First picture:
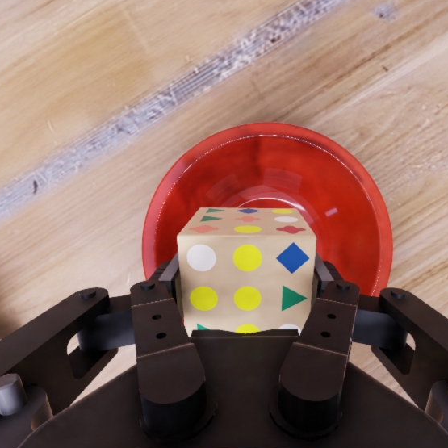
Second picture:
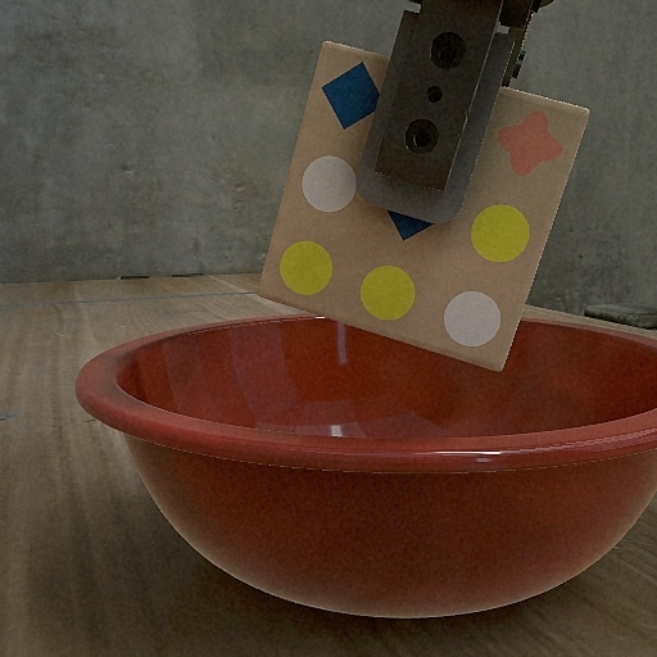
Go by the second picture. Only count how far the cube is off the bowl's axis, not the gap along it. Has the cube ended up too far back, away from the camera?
No
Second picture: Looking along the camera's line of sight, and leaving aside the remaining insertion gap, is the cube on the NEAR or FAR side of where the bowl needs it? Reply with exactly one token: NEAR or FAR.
NEAR
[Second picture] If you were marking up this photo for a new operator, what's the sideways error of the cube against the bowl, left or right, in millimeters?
Left, 1 mm
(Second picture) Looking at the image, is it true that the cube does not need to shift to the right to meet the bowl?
No
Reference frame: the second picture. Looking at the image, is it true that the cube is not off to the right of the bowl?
Yes
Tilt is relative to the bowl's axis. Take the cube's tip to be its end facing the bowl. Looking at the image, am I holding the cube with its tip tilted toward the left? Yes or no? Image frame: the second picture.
Yes
